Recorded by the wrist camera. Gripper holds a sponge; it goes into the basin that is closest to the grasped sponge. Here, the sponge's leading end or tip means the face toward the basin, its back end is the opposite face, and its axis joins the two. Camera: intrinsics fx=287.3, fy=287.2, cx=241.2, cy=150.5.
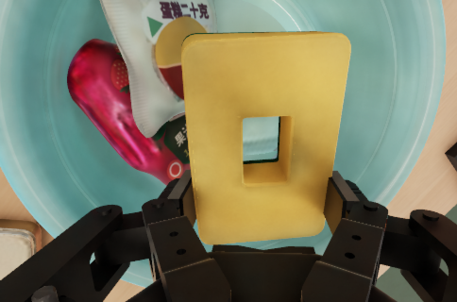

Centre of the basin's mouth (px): (248, 119)
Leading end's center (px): (256, 135)
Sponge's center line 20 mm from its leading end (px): (263, 153)
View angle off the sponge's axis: 27°
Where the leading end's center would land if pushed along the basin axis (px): (248, 126)
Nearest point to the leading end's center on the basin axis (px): (256, 127)
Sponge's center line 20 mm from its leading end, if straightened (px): (268, 148)
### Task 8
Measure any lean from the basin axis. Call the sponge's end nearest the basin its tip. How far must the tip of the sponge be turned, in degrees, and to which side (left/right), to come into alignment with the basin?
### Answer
7 degrees, left
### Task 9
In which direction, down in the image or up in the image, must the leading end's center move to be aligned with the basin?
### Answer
Up
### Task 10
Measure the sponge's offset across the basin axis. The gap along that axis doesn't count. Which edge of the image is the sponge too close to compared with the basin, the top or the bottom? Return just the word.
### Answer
bottom
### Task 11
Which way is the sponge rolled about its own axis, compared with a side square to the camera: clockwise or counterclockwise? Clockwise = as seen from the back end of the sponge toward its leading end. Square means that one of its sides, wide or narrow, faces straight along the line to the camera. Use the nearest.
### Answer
Clockwise
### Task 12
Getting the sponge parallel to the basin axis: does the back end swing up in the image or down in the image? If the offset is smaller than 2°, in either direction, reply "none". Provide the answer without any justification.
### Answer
Up
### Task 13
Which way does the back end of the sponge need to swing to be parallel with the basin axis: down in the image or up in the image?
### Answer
Up
